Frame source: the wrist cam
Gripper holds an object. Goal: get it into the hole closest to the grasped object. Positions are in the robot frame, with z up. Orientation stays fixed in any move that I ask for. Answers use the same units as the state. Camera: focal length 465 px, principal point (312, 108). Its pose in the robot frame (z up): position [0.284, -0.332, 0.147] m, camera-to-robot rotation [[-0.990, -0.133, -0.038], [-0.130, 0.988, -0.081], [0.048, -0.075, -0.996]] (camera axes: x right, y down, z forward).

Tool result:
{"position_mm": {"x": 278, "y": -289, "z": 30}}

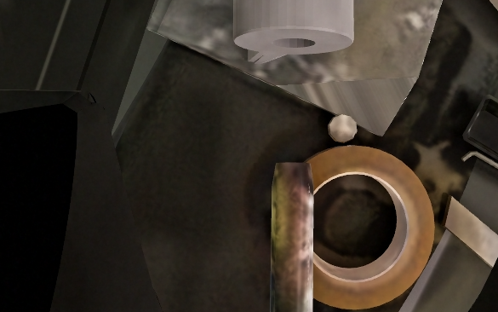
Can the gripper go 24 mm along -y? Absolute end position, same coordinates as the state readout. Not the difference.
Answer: {"x": 278, "y": -313, "z": 30}
